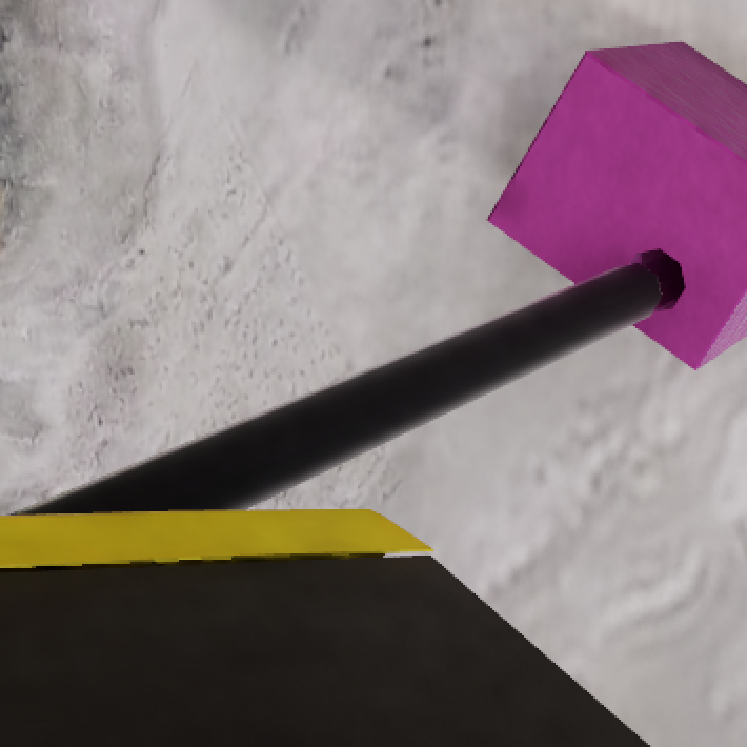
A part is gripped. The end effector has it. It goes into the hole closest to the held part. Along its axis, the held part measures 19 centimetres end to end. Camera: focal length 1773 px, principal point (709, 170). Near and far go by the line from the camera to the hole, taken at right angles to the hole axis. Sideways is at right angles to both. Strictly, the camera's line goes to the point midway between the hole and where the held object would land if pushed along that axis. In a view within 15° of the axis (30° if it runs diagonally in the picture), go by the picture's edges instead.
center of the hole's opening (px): (654, 280)
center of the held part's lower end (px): (640, 288)
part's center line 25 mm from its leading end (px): (557, 325)
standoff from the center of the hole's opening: 0.0111 m
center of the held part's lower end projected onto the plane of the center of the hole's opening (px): (664, 276)

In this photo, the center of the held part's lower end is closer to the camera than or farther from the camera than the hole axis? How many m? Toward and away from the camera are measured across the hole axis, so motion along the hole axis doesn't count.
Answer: 0.0018 m closer

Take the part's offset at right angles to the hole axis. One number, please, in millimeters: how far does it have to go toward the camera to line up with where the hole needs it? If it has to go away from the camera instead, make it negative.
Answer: -1.8 mm

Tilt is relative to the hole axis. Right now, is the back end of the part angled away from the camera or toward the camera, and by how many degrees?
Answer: Away from the camera, 8 degrees
